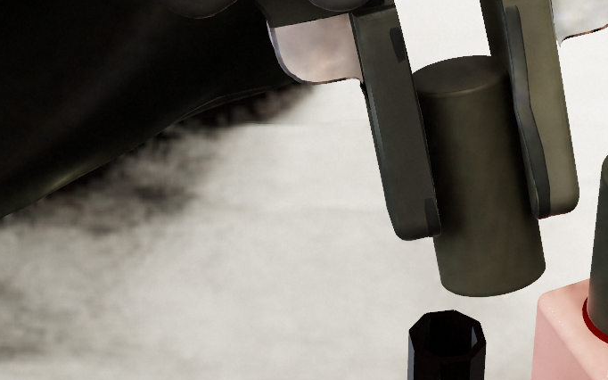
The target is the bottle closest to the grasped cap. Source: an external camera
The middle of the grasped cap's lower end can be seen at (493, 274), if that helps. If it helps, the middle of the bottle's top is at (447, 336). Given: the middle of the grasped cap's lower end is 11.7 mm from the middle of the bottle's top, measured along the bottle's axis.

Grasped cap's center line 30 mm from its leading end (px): (462, 101)
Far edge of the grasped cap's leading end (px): (497, 252)
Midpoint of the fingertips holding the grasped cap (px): (481, 206)
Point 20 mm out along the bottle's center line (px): (451, 246)
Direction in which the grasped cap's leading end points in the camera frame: [0.22, 0.92, 0.34]
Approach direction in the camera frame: [0.06, 0.76, 0.64]
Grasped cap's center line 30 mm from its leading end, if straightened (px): (502, 130)
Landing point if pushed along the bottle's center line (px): (490, 326)

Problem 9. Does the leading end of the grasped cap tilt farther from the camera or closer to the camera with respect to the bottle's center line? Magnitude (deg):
Closer, 18°

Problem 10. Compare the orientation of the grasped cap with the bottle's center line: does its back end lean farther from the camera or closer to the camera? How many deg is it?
Farther, 18°

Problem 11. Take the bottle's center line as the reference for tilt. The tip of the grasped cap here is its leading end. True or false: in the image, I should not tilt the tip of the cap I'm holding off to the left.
False

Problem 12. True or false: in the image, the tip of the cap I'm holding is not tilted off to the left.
True

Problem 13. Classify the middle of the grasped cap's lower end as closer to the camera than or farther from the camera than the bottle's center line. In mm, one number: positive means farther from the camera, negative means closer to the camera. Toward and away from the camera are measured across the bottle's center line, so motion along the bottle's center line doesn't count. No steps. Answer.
+3.0

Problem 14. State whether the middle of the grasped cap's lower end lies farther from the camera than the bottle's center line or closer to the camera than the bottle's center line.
Farther

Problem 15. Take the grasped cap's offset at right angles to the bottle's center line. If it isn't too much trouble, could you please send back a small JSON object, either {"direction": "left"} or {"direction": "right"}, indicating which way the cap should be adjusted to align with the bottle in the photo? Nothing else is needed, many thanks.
{"direction": "left"}

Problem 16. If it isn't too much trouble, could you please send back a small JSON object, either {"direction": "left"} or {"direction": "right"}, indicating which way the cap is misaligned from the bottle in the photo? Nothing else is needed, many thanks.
{"direction": "right"}
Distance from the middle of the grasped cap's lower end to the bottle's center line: 7.5 mm
